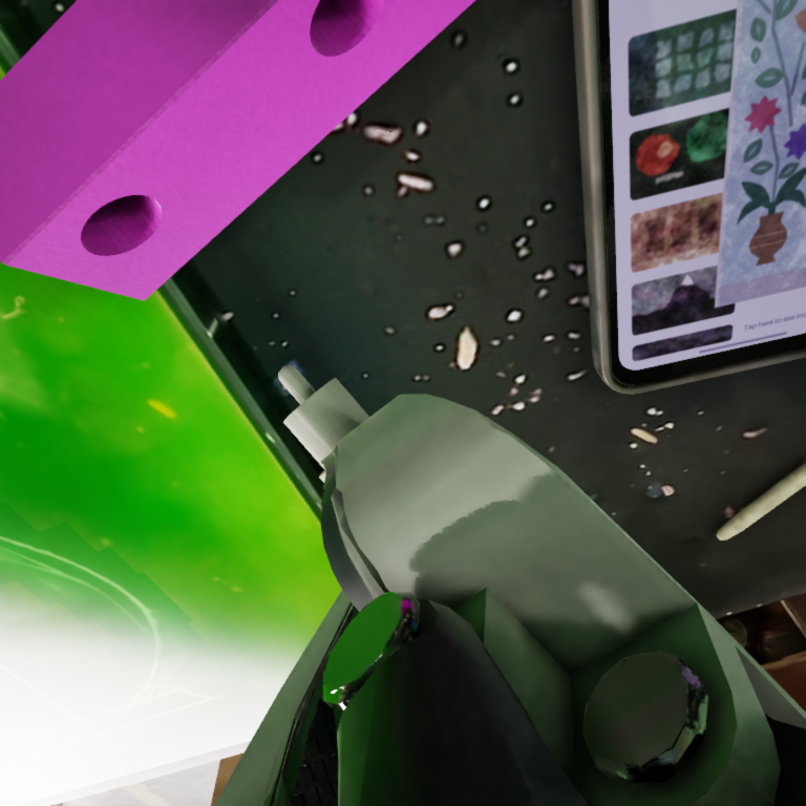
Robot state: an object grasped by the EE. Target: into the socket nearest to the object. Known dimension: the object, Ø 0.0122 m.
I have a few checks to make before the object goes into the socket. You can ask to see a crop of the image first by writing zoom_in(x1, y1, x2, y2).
zoom_in(0, 40, 460, 500)
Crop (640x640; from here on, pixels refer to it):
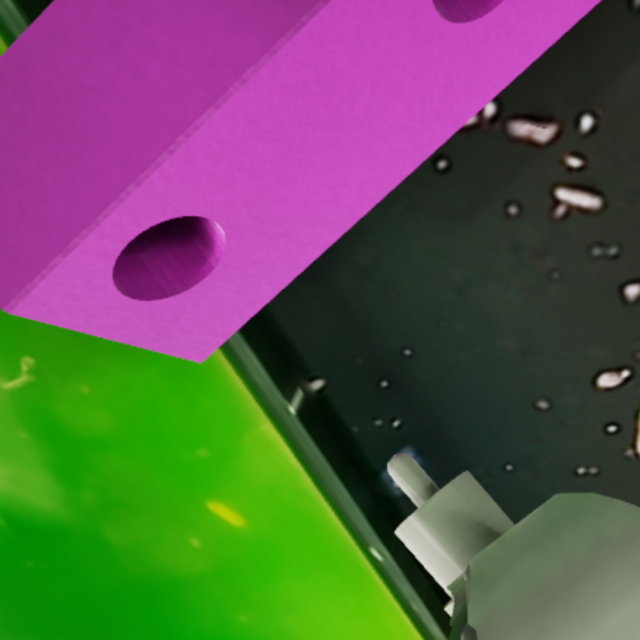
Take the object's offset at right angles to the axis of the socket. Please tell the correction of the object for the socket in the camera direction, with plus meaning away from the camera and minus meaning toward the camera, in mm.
+5 mm
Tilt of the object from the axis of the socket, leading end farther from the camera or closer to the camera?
Closer
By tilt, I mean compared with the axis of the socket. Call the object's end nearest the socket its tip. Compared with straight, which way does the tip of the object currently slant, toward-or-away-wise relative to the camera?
Toward the camera
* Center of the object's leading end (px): (392, 456)
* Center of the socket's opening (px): (171, 260)
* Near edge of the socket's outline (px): (146, 229)
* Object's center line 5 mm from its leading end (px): (424, 493)
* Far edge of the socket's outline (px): (193, 286)
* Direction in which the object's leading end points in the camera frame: [-0.65, -0.76, -0.04]
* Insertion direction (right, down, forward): [-0.60, -0.79, 0.11]
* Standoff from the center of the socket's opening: 35 mm
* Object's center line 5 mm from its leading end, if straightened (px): (420, 495)
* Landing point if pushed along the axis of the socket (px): (204, 203)
